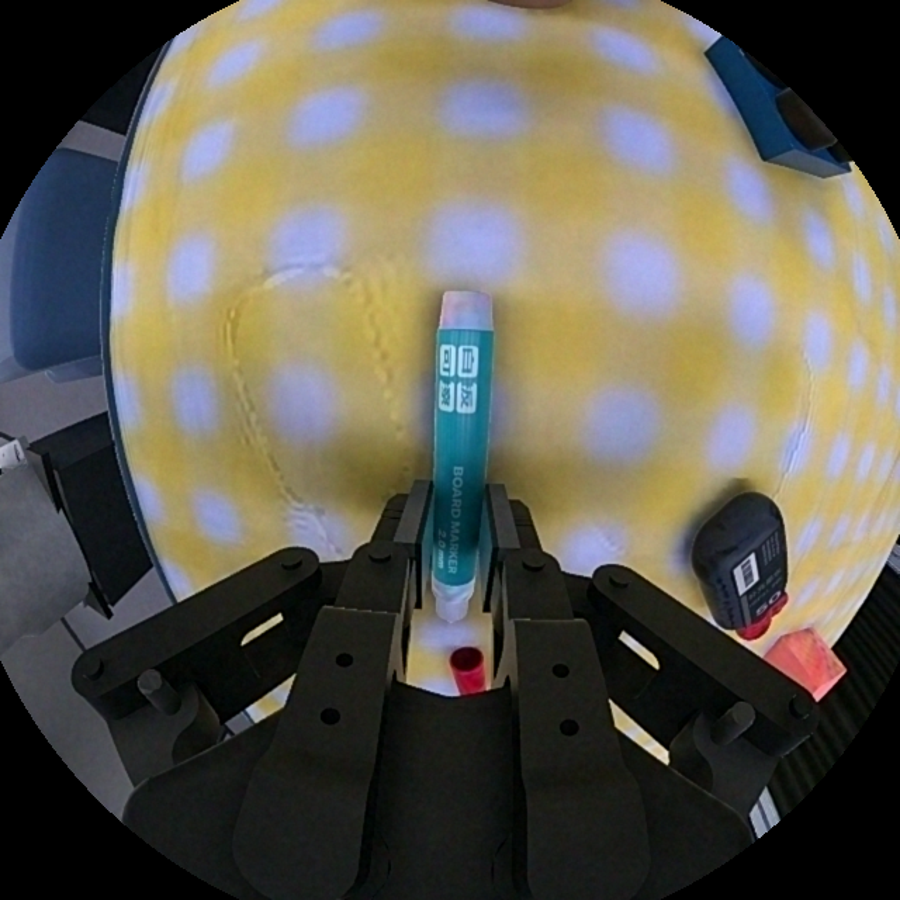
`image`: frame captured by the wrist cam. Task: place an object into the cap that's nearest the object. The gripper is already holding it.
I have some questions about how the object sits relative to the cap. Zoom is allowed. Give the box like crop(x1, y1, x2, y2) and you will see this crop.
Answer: crop(330, 530, 530, 730)
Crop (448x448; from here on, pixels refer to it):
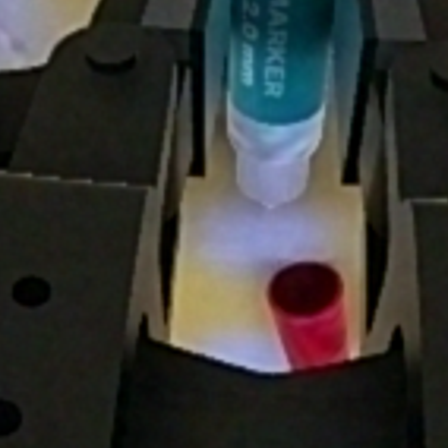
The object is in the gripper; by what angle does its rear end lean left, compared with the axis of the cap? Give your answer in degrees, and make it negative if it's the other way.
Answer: -10
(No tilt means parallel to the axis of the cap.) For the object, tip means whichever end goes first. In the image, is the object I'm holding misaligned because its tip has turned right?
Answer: No
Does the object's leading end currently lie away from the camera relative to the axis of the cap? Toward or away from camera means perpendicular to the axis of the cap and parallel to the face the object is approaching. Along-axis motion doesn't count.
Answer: no
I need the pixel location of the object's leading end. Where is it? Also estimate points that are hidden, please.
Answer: (270, 204)
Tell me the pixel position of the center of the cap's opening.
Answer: (304, 288)
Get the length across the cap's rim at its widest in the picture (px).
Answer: 66 px
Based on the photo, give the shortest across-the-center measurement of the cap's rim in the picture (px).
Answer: 50 px
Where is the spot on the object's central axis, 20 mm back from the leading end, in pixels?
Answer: (274, 127)
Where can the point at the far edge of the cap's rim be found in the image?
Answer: (298, 265)
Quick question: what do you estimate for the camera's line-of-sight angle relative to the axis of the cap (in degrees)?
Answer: 36°
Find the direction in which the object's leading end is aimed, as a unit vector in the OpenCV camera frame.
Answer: [-0.04, 0.94, 0.34]
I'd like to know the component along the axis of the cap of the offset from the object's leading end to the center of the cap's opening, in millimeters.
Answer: 31.6 mm
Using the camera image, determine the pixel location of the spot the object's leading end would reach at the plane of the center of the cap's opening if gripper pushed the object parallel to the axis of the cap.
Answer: (292, 299)
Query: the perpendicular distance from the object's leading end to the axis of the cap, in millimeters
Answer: 3.6 mm
